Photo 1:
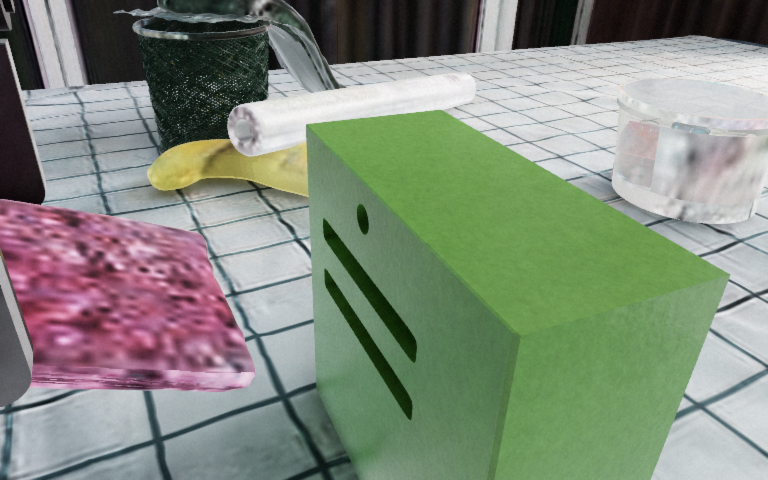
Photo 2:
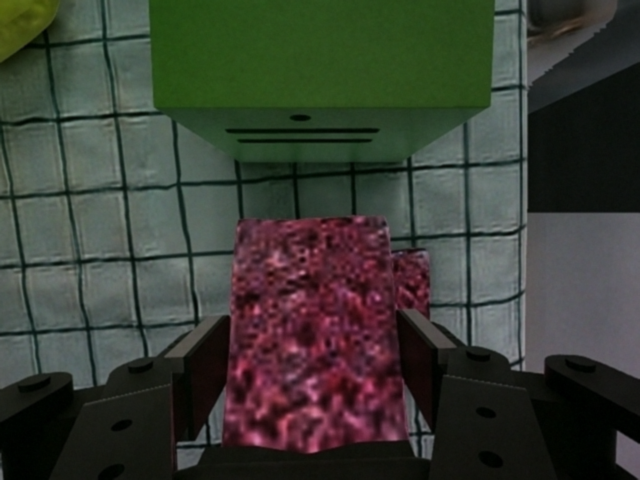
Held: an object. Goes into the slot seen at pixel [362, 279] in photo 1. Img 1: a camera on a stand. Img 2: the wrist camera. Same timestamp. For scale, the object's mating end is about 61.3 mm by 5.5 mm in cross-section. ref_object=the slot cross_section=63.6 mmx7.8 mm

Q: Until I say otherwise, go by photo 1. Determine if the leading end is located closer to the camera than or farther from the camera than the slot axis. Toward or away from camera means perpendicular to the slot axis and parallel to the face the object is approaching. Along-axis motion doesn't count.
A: closer
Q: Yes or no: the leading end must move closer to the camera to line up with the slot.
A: no
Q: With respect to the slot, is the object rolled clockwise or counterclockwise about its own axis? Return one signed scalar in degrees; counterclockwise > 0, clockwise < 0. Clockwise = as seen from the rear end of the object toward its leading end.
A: 0
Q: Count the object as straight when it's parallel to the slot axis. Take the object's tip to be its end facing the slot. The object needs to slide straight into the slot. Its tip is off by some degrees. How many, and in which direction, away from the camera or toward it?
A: 14 degrees, away from the camera.
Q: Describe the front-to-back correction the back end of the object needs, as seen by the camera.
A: Leaning away from the camera
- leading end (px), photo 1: [225, 297]
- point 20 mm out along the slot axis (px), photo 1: [288, 296]
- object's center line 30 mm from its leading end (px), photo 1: [81, 281]
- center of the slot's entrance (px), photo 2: [302, 131]
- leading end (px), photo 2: [311, 217]
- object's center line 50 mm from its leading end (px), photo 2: [312, 347]
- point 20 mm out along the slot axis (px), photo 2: [303, 179]
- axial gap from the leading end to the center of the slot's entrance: 35.7 mm
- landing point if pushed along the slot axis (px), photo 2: [310, 127]
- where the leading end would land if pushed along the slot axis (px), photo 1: [367, 267]
